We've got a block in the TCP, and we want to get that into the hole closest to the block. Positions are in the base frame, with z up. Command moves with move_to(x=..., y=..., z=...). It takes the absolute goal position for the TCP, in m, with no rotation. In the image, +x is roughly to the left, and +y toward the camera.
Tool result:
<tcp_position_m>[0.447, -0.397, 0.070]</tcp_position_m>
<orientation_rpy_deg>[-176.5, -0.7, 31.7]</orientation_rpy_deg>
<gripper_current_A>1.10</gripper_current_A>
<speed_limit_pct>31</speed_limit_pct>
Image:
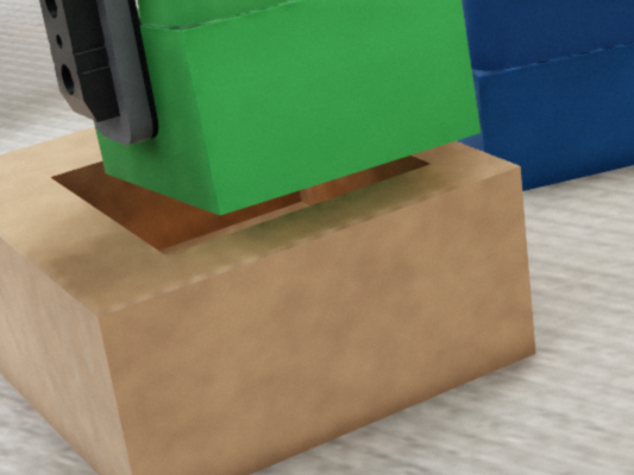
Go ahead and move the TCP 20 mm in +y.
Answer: move_to(x=0.447, y=-0.377, z=0.070)
